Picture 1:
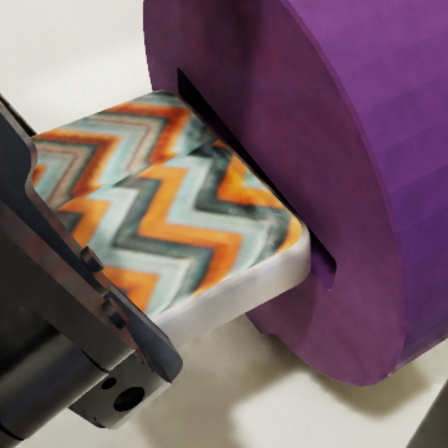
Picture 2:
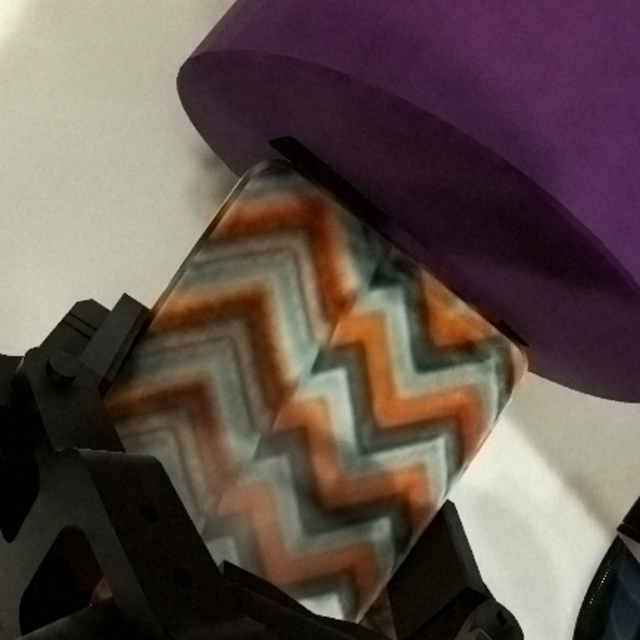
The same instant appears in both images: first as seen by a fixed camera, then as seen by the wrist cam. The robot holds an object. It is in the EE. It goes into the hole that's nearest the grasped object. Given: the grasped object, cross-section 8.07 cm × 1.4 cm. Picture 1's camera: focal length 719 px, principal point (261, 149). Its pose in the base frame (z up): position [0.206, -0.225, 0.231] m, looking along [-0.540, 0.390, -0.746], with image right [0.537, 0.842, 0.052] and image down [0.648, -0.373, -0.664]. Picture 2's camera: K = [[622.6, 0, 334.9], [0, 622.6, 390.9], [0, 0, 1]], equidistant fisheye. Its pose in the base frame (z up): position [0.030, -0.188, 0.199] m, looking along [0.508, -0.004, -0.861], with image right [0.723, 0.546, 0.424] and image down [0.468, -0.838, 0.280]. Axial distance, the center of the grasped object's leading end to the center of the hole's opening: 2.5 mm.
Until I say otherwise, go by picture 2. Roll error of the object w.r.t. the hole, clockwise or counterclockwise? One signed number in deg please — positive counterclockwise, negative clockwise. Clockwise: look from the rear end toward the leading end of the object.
+11
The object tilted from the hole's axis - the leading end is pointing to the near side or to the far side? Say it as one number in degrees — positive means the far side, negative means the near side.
0
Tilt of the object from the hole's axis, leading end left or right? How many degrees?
right, 1 degree
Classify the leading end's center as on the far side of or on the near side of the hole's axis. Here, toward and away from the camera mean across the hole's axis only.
near side
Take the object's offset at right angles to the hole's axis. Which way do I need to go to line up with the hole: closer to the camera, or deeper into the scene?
Deeper into the scene.
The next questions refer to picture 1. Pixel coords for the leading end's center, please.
(237, 168)
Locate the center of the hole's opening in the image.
(247, 170)
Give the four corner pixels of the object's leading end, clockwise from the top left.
(174, 86), (315, 229), (315, 269), (180, 122)
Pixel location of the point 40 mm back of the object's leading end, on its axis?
(103, 227)
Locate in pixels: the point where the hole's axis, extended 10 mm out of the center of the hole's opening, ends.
(216, 184)
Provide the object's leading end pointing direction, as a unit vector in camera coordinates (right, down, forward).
[0.85, -0.37, 0.38]
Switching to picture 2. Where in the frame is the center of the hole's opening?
(412, 250)
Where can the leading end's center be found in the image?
(407, 257)
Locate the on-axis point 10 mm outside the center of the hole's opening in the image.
(389, 286)
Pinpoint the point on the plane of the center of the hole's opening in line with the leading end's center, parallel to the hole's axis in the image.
(413, 248)
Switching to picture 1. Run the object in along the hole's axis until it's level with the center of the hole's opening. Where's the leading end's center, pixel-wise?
(245, 164)
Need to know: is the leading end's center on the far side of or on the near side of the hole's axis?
near side
